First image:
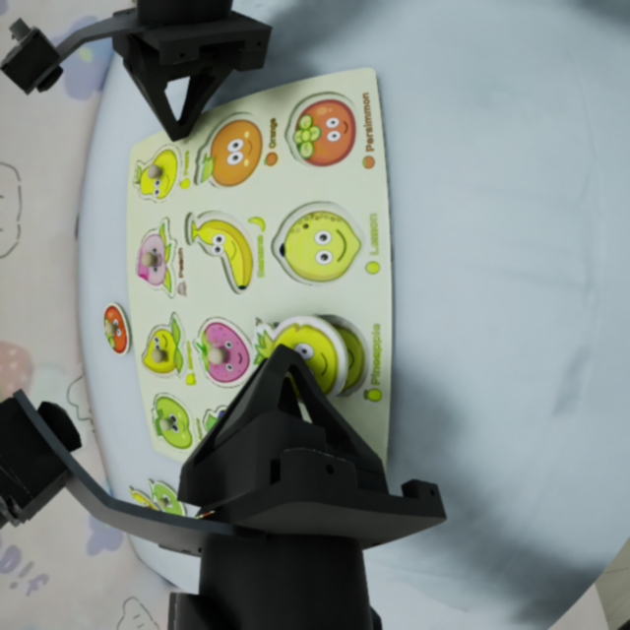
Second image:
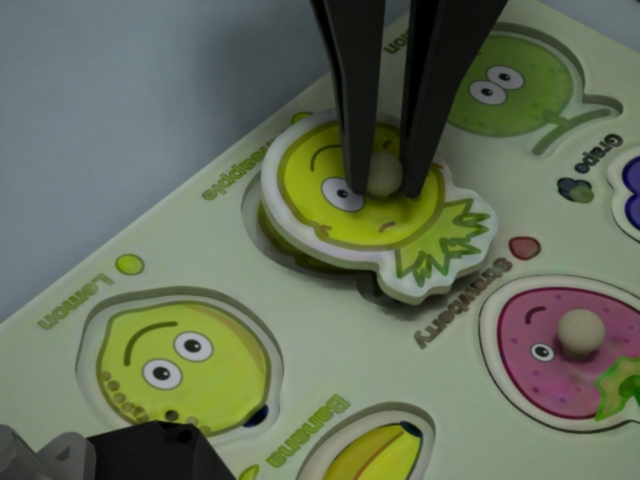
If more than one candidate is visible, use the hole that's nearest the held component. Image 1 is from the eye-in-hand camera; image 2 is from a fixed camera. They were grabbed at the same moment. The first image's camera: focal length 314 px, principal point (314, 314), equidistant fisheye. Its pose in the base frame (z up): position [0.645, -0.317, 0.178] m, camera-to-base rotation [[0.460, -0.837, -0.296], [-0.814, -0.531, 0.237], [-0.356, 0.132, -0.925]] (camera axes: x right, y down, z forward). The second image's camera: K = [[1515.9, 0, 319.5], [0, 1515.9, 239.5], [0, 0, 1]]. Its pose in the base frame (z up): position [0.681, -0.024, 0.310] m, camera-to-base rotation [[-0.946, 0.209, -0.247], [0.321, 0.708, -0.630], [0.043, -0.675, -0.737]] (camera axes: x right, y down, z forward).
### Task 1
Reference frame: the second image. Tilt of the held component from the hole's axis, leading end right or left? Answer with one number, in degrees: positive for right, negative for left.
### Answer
-6

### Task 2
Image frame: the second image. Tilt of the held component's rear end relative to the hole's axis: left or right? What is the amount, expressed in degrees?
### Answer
Right, 6 degrees

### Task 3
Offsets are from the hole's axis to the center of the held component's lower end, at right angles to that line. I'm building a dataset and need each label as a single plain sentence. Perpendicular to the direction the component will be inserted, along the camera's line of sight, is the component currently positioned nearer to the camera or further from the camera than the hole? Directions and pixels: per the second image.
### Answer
It is positioned nearer to the camera.

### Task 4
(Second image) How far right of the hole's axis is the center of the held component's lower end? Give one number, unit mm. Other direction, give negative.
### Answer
5

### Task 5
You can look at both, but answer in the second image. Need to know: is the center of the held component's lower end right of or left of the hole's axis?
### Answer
Right

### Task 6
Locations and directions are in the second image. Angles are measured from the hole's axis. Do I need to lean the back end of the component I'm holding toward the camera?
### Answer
No.

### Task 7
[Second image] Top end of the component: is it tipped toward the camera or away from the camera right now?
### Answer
toward
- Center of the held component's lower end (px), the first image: (296, 359)
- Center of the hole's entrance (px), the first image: (316, 358)
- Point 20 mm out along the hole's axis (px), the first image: (303, 367)
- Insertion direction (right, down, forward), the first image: [0.36, -0.13, 0.93]
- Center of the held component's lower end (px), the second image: (377, 204)
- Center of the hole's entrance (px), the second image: (357, 220)
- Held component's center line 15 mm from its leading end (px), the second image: (386, 170)
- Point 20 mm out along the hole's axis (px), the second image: (361, 169)
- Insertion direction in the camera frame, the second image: [-0.04, 0.67, 0.74]
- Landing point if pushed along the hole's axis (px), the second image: (373, 237)
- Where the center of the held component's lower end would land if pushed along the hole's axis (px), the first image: (305, 354)
